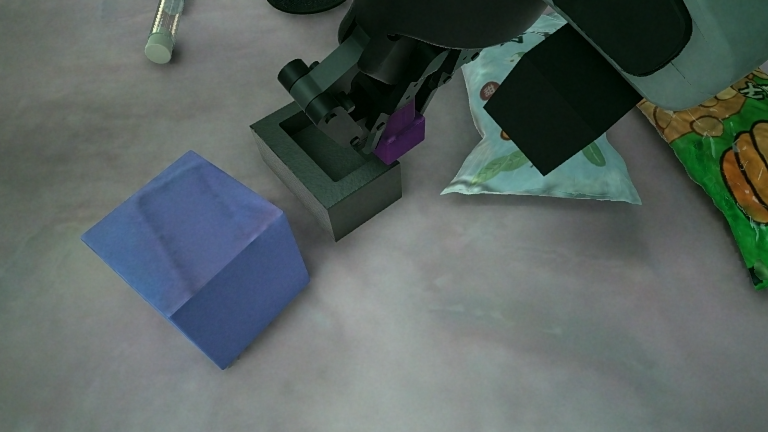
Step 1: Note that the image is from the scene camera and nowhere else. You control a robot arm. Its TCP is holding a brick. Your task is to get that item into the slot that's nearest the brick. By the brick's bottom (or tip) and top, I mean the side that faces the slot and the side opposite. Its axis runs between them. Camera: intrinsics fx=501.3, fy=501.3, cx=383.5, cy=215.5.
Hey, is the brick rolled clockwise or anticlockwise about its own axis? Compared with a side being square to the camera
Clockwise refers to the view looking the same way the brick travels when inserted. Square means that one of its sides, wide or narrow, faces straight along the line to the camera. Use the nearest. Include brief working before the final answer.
Across its bottom, its midline runs from [354, 135] to [391, 110]
Square to the camera, that would run from [348, 124] to [397, 120]
So it's rolled about 36° anticlockwise
Answer: Anticlockwise

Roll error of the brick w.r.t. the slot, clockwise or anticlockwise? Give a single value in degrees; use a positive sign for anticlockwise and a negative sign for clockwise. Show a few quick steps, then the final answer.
Across its bottom, its midline runs from [354, 135] to [391, 110]
Matched to the slot, that would run from [353, 134] to [392, 110]
So it's rolled about 2° anticlockwise
Answer: 2

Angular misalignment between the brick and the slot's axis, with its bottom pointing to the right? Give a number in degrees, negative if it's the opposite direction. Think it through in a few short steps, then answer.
Bottom at [373, 122]
10 mm back along its center line: [372, 111]
If it were straight, that would be at [371, 110]
The difference has a component of 0.1 px to the right
At about 1.68 px/mm, that's 0.1 / 1.68 = 0.1 mm
Its top leans asin(0.1 / 10) = 1° that way, so its bottom points to the left
Answer: -1

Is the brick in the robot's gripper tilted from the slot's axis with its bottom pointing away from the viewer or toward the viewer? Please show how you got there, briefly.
If it were straight, the brick would be seen about 45° from end-on
It's seen about 42° from end-on
Its top leans 45 - 42 = 3° toward the viewer, so its bottom points away from the viewer
Answer: Away

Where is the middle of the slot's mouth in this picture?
[325, 139]

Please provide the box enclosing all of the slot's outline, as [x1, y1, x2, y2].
[277, 101, 377, 183]

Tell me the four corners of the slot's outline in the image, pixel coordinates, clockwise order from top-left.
[277, 124], [317, 101], [377, 156], [335, 183]

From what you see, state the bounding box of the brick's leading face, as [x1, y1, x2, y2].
[323, 83, 426, 166]

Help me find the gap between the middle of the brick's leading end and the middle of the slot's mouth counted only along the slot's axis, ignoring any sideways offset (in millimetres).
6.3

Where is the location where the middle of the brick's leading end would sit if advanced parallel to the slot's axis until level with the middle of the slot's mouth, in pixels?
[373, 129]
